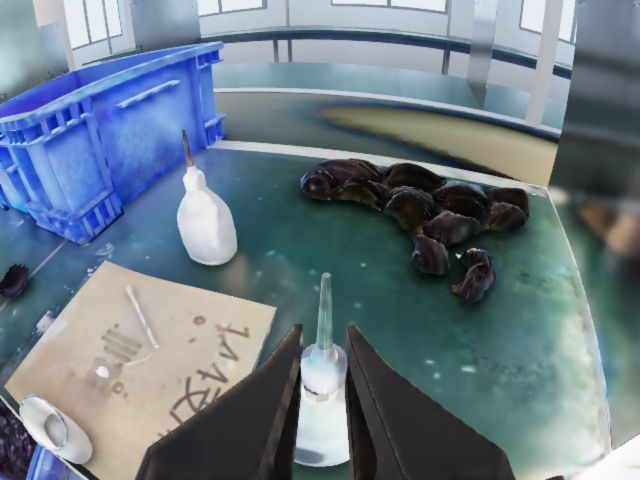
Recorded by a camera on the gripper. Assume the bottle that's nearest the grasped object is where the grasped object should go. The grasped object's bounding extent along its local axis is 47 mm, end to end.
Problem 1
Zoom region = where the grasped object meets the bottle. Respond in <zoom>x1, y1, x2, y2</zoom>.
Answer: <zoom>250, 300, 390, 440</zoom>
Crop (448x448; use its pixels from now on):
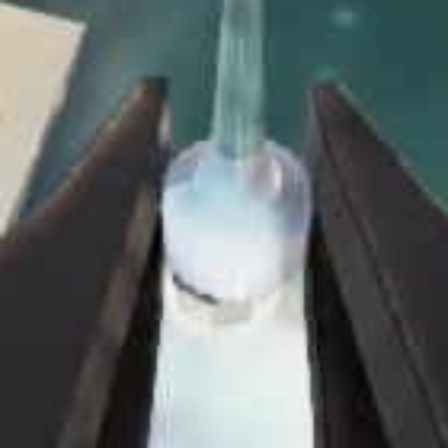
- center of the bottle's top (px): (219, 256)
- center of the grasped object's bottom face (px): (235, 241)
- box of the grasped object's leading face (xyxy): [161, 183, 309, 303]
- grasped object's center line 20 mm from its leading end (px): (238, 130)
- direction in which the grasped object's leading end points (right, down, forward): [-0.01, 0.83, 0.55]
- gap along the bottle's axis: 0.003 m
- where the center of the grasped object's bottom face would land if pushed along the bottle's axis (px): (235, 253)
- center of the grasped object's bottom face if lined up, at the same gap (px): (218, 244)
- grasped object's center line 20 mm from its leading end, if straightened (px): (234, 148)
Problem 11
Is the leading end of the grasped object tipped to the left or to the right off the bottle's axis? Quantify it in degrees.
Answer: 1° left
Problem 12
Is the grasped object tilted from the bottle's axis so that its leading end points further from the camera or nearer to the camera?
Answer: nearer
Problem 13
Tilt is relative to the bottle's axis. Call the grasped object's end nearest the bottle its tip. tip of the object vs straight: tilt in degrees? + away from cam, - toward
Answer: -6°
